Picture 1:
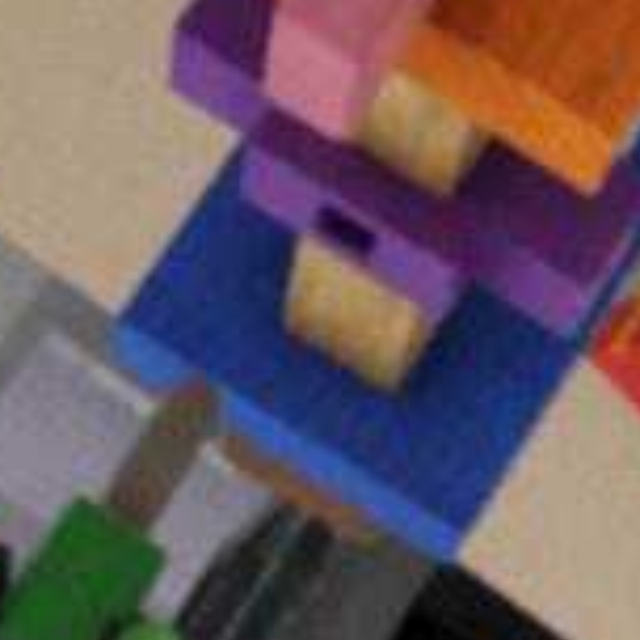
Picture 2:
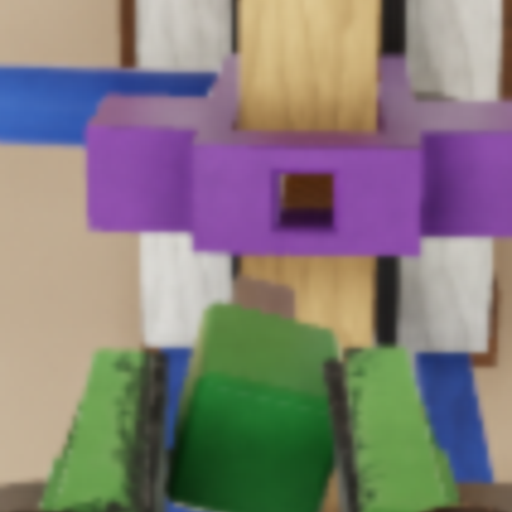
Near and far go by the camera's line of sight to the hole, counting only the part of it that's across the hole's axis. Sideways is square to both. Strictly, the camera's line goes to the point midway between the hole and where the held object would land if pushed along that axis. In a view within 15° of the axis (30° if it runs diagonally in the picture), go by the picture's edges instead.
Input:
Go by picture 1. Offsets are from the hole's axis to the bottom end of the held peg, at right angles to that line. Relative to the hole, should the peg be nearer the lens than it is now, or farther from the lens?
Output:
Nearer
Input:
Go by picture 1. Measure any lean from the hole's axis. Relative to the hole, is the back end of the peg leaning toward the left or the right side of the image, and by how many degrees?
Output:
Toward the right side, 3 degrees
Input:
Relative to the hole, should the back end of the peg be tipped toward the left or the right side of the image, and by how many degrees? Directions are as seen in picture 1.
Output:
Toward the left side, 3 degrees
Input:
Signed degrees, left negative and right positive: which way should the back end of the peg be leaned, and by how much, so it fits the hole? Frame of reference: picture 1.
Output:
-3°
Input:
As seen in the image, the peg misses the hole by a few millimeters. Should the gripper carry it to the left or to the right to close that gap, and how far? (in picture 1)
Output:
To the right, 4.8 mm
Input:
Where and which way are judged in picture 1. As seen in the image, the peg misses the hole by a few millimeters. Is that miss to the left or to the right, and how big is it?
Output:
To the left, 4.8 mm
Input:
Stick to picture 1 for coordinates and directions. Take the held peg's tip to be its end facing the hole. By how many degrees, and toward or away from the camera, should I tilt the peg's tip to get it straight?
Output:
4 degrees, toward the camera.
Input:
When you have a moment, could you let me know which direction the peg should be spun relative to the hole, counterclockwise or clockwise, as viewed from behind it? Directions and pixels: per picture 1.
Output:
Counterclockwise
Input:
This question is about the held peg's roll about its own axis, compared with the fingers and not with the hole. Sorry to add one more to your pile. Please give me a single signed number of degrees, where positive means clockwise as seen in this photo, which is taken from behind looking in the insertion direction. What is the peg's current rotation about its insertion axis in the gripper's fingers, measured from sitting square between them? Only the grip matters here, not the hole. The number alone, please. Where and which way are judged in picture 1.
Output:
14
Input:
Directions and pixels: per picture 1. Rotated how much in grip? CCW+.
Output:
-14°
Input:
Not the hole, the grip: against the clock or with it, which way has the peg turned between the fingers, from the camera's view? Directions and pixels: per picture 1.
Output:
with
